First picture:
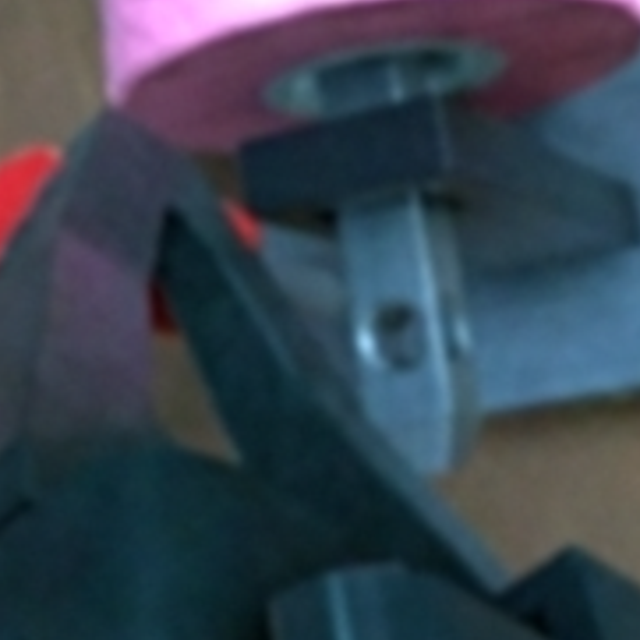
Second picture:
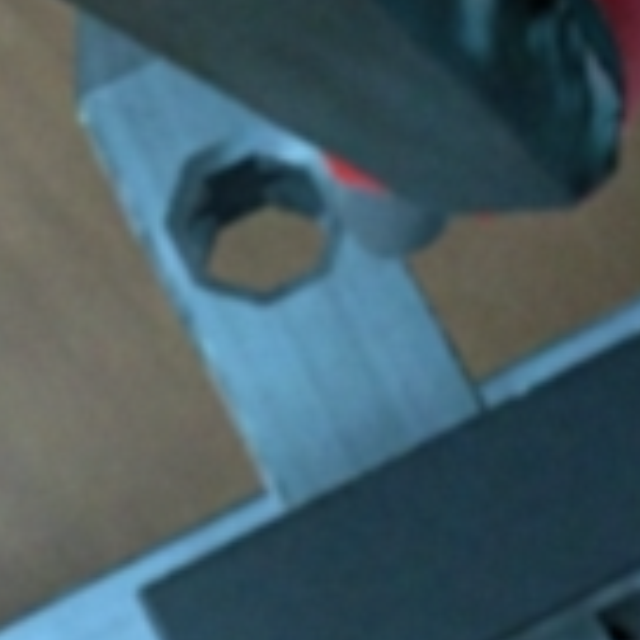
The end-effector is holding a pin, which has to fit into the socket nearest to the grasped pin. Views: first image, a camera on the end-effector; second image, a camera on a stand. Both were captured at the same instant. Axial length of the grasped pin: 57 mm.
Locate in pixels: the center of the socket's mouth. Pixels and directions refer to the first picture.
(394, 335)

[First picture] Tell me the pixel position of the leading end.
(346, 302)

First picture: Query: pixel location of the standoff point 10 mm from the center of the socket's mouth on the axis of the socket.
(358, 329)

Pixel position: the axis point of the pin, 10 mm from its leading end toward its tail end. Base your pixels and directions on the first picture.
(298, 291)

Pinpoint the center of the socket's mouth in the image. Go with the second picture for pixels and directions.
(258, 215)

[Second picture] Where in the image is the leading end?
(381, 237)

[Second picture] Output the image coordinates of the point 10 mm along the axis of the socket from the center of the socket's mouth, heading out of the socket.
(242, 150)

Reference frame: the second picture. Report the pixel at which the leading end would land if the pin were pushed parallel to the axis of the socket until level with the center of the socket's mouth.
(383, 250)

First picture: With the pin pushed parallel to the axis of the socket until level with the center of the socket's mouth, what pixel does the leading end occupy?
(354, 303)

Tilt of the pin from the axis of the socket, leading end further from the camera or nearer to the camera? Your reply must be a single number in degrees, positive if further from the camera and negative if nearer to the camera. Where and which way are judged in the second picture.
1.7

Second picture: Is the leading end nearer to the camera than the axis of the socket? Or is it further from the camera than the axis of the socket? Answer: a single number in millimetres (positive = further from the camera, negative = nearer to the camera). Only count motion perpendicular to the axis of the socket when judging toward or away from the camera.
-3.1
